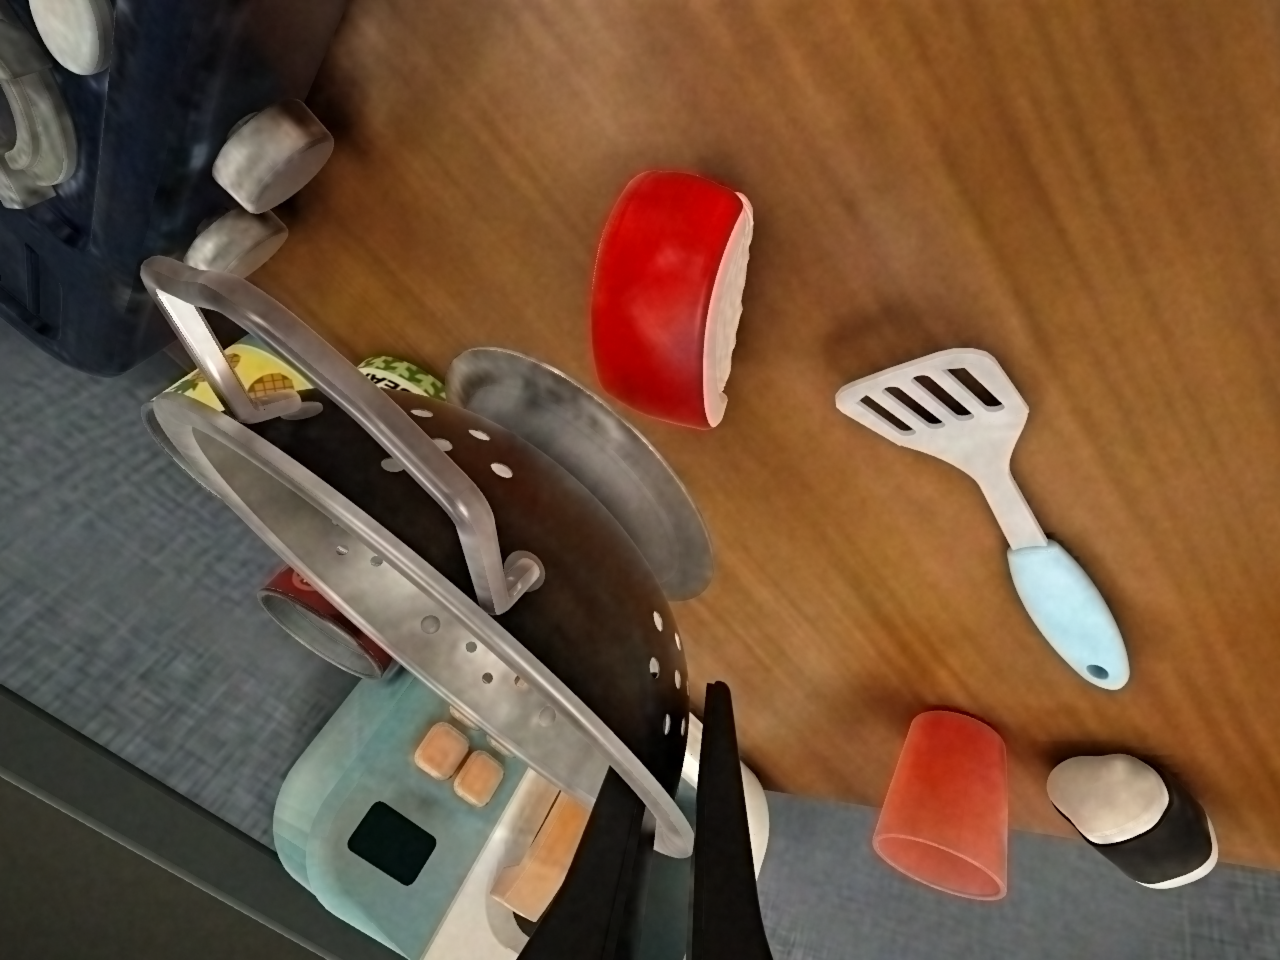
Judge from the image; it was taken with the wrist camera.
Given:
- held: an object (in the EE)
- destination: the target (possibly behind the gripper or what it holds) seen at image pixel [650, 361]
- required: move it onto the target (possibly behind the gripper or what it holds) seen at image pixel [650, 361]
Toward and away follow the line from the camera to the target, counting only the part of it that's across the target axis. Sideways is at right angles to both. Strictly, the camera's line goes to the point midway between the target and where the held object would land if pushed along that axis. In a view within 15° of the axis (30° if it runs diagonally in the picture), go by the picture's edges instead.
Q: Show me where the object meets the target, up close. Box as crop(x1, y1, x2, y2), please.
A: crop(330, 240, 820, 730)
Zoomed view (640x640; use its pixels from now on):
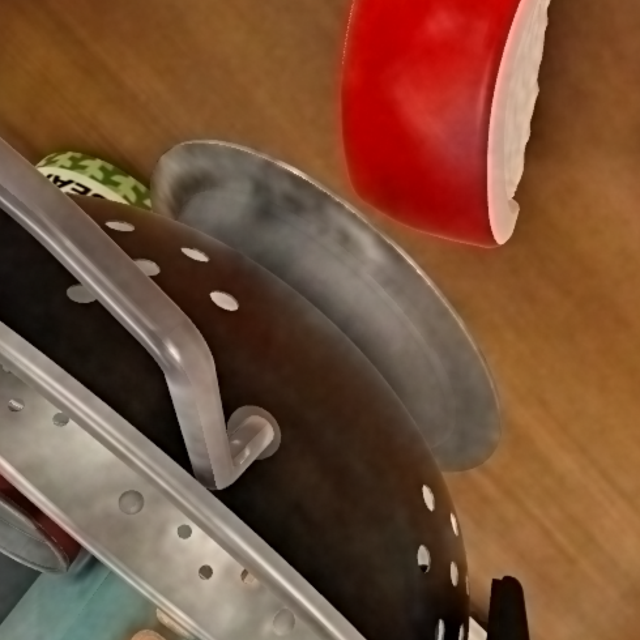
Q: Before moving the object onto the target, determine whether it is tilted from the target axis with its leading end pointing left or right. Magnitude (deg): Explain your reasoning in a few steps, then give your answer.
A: Leading end at [318, 319]
30 mm back along its center line: [168, 485]
If it were straight, that would be at [196, 492]
The difference has a component of 26.8 px left
At about 8.31 px/mm, that's 26.8 / 8.31 = 3.2 mm
Its tail end leans asin(3.2 / 30) = 6° that way, so its leading end points right
So: right, 6 degrees
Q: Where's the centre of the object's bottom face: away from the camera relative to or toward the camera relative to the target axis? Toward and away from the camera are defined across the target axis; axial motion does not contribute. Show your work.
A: Leading end at [318, 319], target at [418, 158]
Gap along the axis ≈ 34.1 mm
Pushed straight on, it lands at [419, 177]
Its miss has a component of 14.5 px away from the camera
Scale that way ≈ 4.44 px/mm
Offset = 14.5 / 4.44 = 3.3 mm
So: away
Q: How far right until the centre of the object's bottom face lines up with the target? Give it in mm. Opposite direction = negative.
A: -2.0
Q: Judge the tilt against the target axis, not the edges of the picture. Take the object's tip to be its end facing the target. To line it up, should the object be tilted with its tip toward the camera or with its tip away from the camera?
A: Tilt it 9° with its tip away from the camera.
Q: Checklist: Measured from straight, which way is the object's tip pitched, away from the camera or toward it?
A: The tip is pitched 9° toward the camera.
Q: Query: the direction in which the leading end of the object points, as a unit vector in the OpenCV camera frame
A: [0.57, -0.68, 0.47]
